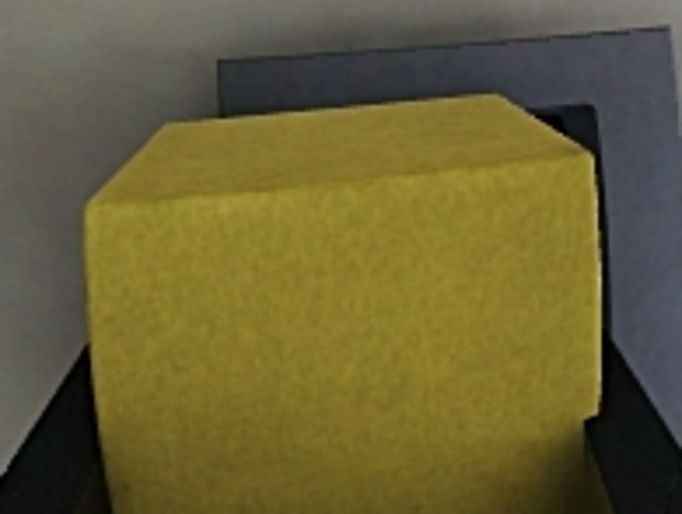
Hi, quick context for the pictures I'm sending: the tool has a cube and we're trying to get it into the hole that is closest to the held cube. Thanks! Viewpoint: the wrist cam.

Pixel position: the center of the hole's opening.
(457, 269)
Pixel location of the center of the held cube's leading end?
(343, 270)
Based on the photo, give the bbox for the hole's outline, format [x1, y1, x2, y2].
[290, 101, 614, 427]
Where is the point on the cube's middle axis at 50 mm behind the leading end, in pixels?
(351, 396)
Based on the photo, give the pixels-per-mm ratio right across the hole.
4.7
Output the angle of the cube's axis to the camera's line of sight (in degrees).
19.4°
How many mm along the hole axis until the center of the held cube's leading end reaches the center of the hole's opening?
Hard to tell from nearly end-on: about 18 to 38 mm. A look from the side would help.
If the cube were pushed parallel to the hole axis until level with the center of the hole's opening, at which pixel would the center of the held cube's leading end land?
(342, 258)
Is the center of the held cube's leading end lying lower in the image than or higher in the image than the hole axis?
higher
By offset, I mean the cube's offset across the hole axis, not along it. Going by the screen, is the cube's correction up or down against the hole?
The correction is down on the screen.
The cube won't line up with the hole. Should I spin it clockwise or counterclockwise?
Spin it 1.5° clockwise.
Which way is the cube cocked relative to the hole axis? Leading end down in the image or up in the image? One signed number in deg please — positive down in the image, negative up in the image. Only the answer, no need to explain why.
-13.1
